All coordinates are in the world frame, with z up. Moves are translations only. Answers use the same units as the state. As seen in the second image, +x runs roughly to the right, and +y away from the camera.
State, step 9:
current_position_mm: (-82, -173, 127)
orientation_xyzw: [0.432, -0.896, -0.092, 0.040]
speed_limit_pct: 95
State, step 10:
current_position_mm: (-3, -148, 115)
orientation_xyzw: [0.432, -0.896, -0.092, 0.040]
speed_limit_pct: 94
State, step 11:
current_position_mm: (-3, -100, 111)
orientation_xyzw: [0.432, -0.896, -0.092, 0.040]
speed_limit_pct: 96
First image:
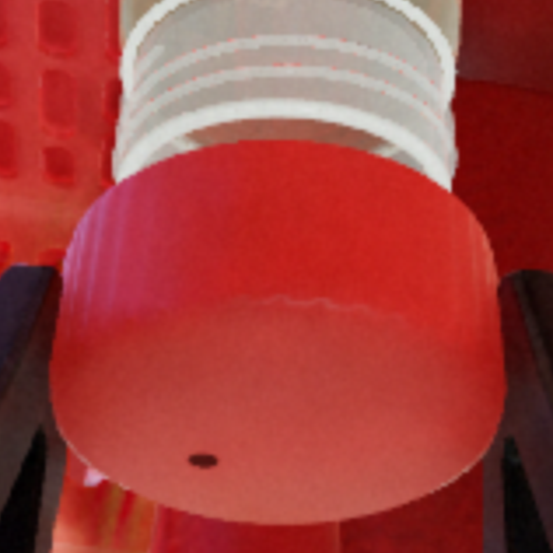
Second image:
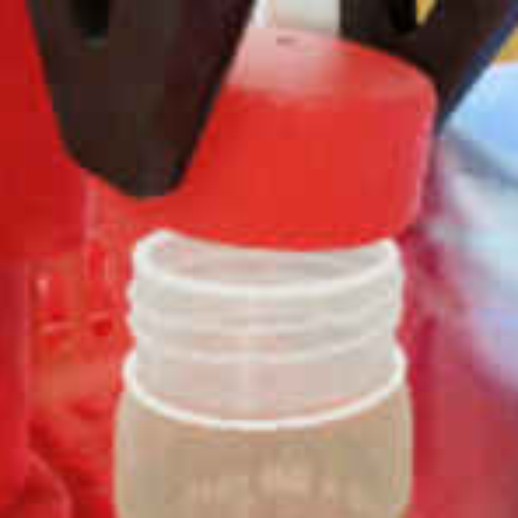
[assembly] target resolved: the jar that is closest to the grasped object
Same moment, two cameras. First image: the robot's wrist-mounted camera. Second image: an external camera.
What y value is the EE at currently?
-100 mm
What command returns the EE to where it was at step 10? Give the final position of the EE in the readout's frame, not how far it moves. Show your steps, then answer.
Now at (-3, -100, 111)
Move by (0, -48, 4)
x: -3 + 0 = -3
y: -100 - 48 = -148
z: 111 + 4 = 115
Final answer: (-3, -148, 115)
